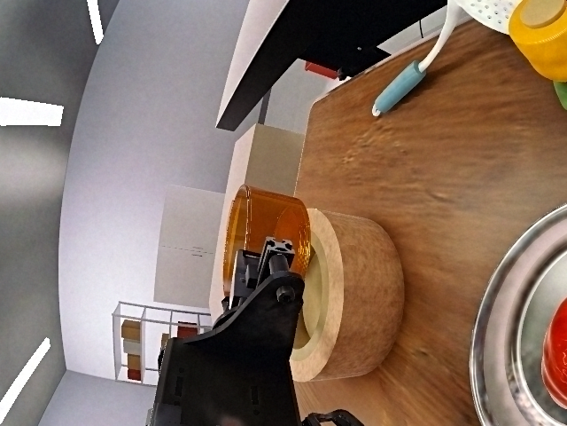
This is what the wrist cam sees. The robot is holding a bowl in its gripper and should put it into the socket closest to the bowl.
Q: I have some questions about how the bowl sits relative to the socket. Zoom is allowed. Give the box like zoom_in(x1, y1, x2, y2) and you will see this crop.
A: zoom_in(90, 126, 390, 426)
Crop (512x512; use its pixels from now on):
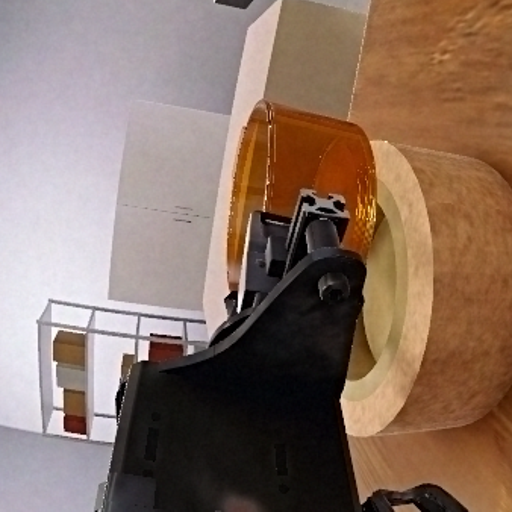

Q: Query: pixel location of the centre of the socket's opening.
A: [351, 287]

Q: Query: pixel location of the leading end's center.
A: [337, 214]

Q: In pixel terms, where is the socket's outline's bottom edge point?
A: [342, 377]

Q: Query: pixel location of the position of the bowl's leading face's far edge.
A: [310, 216]

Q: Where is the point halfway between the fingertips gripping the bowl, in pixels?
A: [272, 264]

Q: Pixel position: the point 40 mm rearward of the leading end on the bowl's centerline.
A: [245, 202]

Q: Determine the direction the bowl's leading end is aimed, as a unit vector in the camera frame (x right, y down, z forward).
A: [0.94, 0.16, 0.31]

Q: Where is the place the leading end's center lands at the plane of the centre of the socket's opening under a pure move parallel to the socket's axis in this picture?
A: [363, 217]

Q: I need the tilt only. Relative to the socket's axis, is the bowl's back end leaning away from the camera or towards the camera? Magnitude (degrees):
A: 0°

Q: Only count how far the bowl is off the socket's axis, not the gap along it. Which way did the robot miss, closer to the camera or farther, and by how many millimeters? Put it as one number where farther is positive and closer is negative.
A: -6 mm

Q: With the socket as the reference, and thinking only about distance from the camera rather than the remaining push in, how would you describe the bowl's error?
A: Closer to the camera than the target

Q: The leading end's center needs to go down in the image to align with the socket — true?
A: Yes
